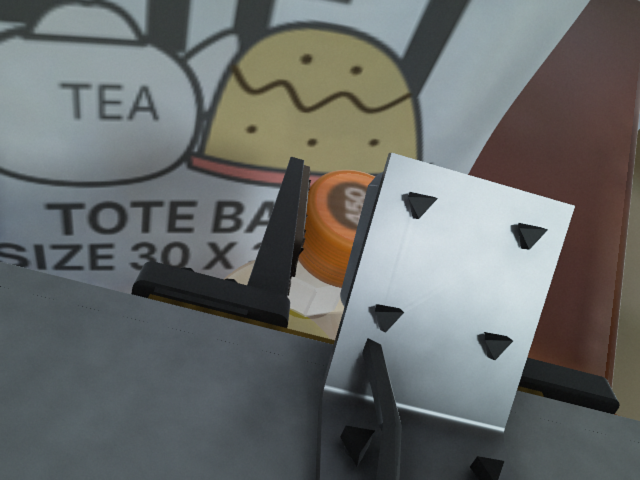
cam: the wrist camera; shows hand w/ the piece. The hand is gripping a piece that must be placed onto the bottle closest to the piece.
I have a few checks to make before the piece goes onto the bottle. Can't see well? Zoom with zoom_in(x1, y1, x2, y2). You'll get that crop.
zoom_in(200, 160, 420, 380)
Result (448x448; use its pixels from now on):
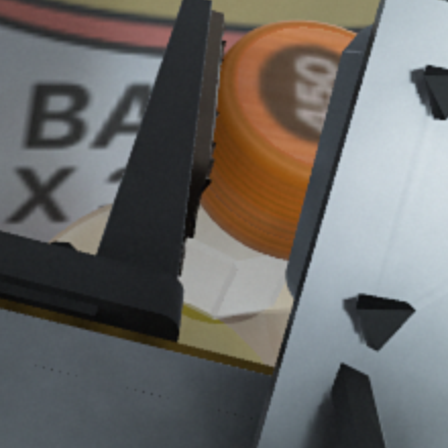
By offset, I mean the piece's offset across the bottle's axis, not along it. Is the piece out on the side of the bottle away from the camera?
Yes
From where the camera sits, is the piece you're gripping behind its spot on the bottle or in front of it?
Behind
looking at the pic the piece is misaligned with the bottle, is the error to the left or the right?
to the right
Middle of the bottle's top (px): (239, 195)
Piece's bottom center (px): (288, 174)
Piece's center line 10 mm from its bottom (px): (307, 134)
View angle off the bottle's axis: 38°
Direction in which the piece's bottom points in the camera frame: [-0.25, 0.59, 0.77]
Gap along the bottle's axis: 6.2 mm
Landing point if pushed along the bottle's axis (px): (277, 197)
